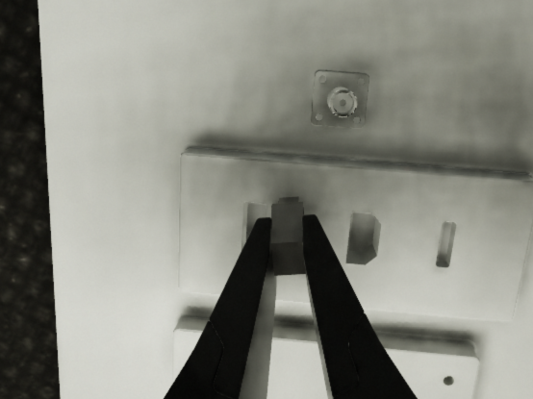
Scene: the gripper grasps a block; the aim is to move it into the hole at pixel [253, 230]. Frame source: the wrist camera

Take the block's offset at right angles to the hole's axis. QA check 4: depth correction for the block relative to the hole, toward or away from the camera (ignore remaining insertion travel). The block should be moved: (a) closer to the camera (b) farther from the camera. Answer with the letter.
b
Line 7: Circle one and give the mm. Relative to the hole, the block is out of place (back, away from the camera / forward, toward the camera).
Forward, toward the camera, 6 mm
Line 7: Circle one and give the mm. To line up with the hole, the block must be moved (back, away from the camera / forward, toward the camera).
Back, away from the camera, 6 mm
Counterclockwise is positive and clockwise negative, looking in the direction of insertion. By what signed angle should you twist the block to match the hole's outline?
-9°
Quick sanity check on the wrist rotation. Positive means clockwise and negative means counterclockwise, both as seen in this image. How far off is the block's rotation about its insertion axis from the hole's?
-9°
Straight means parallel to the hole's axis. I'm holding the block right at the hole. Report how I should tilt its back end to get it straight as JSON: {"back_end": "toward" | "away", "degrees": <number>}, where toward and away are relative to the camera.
{"back_end": "toward", "degrees": 2}
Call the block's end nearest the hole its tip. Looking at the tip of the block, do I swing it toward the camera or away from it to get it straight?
Away
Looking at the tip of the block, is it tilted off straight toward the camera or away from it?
Toward
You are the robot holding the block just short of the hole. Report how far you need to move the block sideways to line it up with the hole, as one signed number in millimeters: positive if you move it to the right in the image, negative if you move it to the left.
-12 mm
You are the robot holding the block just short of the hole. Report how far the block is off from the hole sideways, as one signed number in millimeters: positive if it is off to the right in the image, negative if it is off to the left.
+12 mm
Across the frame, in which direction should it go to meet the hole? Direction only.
left
